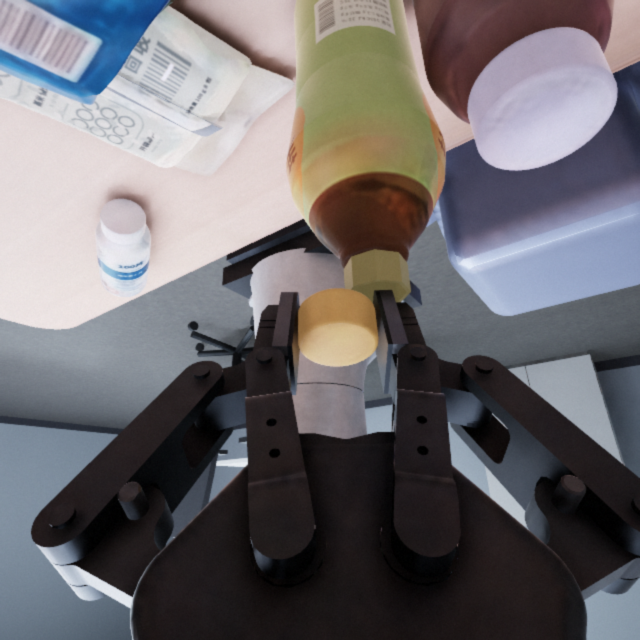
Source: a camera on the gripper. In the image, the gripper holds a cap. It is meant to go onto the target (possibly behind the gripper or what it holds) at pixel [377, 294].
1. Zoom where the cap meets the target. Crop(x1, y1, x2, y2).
crop(240, 210, 460, 430)
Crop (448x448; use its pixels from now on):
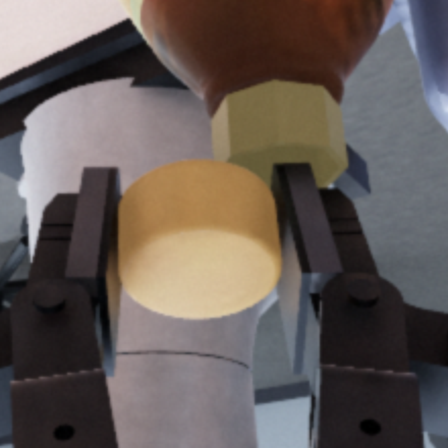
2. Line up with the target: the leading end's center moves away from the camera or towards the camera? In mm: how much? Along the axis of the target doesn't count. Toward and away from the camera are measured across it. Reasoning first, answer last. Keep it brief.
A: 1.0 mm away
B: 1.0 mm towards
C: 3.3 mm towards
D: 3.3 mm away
Leading end at (196, 209), target at (280, 172)
Gap along the axis ≈ 5.1 mm
Pushed straight on, it lands at (195, 186)
Its miss has a component of 7.2 px away from the camera
Scale that way ≈ 2.21 px/mm
Offset = 7.2 / 2.21 = 3.3 mm
Final answer: C
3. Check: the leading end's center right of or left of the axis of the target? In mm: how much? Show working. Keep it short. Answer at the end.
Leading end at (196, 209), target at (280, 172)
Gap along the axis ≈ 5.1 mm
Pushed straight on, it lands at (195, 186)
Its miss has a component of 86.6 px left
Scale that way ≈ 5.11 px/mm
Offset = 86.6 / 5.11 = 16.9 mm
Final answer: left, 16.9 mm
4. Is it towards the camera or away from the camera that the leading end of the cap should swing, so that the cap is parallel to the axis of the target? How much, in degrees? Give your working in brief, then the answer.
If it were straight, the cap would be seen about 66° from end-on
It's seen about 50° from end-on
Its rear end leans 66 - 50 = 16° towards the camera, so its leading end points away from the camera
Final answer: towards, 16°
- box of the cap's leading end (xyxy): [117, 155, 274, 257]
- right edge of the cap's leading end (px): (275, 203)
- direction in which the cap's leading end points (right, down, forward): [-0.02, -0.78, 0.63]
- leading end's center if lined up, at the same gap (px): (283, 196)
